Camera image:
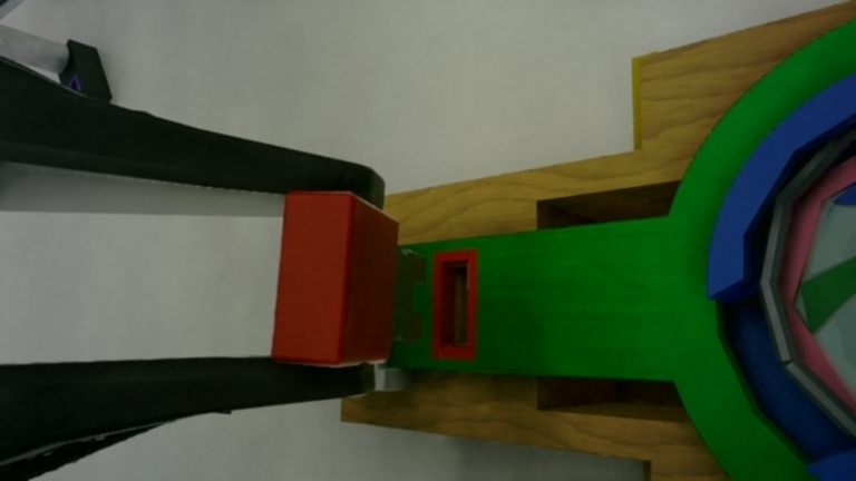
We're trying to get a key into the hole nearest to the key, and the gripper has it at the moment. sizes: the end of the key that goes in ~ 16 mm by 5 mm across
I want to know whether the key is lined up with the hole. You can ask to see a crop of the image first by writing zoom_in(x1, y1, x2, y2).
zoom_in(110, 11, 580, 481)
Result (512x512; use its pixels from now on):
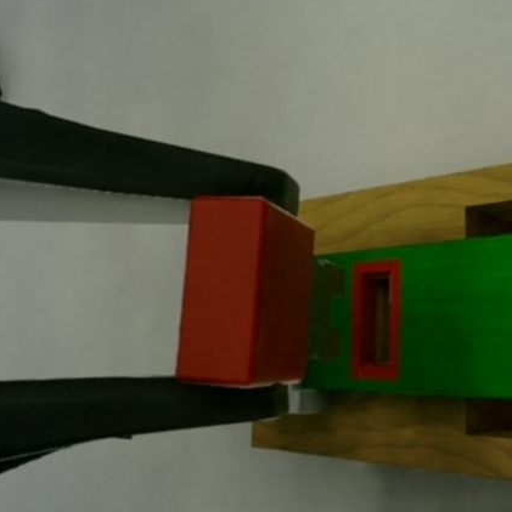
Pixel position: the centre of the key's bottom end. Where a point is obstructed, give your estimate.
(334, 314)
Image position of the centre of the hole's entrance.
(374, 319)
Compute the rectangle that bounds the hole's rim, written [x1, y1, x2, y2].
[361, 273, 388, 364]
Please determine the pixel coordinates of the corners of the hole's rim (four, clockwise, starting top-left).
(362, 275), (388, 273), (387, 364), (361, 364)
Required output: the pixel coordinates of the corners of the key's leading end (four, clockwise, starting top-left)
(328, 274), (345, 275), (340, 354), (322, 353)
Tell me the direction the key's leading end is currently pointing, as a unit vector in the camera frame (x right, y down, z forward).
[0.24, 0.14, 0.96]
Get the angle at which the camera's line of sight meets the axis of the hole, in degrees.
39 degrees
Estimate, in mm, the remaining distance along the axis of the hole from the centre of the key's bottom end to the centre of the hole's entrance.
12.1 mm
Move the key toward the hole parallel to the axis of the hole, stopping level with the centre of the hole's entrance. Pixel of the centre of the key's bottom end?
(376, 318)
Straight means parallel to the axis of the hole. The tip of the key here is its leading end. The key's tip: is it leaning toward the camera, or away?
away
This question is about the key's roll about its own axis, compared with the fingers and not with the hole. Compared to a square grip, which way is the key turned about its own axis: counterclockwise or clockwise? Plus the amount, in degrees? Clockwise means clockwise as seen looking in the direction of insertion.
Clockwise, 2 degrees
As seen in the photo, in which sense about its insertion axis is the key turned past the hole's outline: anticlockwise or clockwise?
clockwise
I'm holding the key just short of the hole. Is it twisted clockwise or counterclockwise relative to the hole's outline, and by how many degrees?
Clockwise, 3 degrees.
